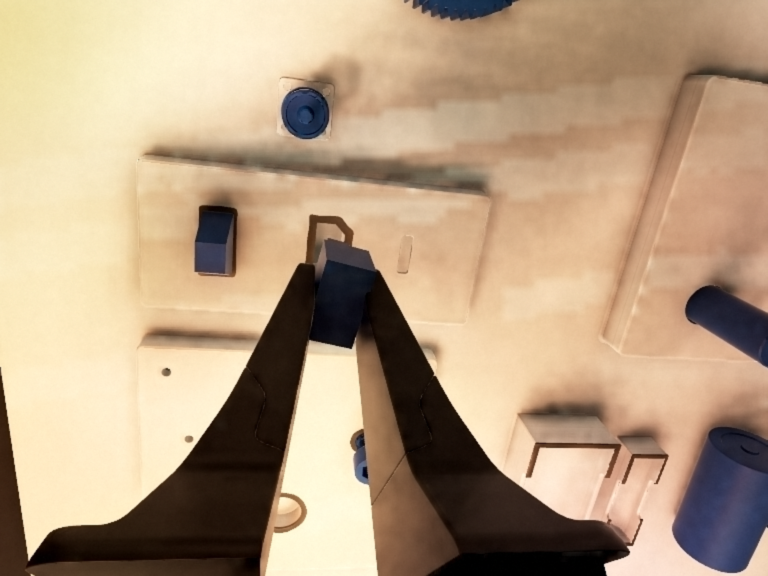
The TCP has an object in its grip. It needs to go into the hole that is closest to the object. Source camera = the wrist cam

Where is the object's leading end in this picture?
[333, 268]

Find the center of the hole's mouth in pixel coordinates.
[329, 249]

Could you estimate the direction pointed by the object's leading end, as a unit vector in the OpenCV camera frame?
[-0.14, -0.37, 0.92]

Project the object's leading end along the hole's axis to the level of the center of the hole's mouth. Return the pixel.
[327, 234]

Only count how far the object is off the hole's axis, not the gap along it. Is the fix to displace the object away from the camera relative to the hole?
Yes

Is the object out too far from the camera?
No

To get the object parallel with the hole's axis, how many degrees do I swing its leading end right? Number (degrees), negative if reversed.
-0.1

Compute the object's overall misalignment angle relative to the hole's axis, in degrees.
0.2
